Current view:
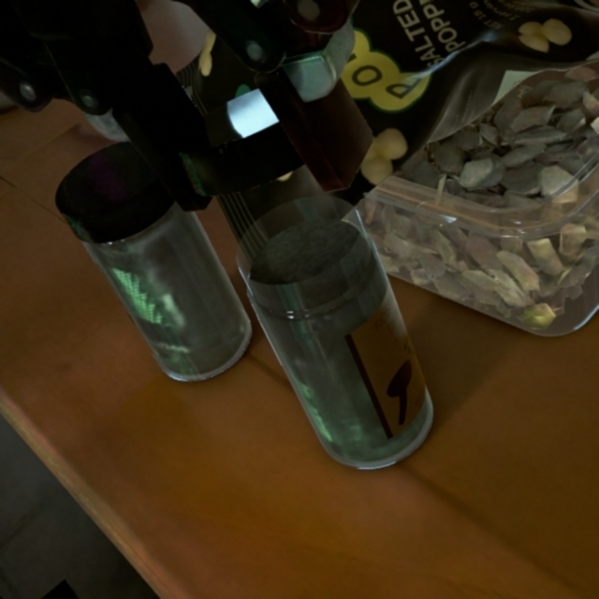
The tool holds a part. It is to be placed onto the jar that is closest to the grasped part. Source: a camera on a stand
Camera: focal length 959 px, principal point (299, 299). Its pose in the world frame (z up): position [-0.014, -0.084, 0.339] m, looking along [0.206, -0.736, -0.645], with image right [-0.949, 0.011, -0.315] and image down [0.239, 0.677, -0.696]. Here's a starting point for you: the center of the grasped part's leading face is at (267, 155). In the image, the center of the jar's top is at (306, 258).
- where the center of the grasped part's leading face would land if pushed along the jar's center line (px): (313, 263)
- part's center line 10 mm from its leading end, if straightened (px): (254, 125)
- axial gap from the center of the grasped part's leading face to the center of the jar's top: 40.8 mm

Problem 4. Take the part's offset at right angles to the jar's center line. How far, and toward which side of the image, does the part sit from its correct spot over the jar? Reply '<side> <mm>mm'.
right 1.4mm

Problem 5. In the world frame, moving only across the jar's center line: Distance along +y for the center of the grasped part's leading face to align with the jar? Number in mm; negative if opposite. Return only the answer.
-3.0

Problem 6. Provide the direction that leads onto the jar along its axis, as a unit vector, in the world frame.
[0.00, 0.00, -1.00]

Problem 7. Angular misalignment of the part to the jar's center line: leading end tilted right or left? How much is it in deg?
right, 1°

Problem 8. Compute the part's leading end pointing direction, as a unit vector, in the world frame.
[-0.07, 0.25, -0.97]

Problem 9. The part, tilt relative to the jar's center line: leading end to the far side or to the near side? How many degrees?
near side, 15°

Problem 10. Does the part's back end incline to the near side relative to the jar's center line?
no

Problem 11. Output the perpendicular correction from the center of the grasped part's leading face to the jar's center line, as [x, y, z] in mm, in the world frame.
[2.2, -3.0, 0.0]
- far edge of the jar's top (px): (292, 225)

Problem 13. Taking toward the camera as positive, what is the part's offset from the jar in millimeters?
3.4 mm

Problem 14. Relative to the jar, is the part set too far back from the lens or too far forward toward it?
Too far forward toward the lens, 3.4 mm.
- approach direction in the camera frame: [0.31, 0.70, 0.65]
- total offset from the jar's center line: 3.7 mm
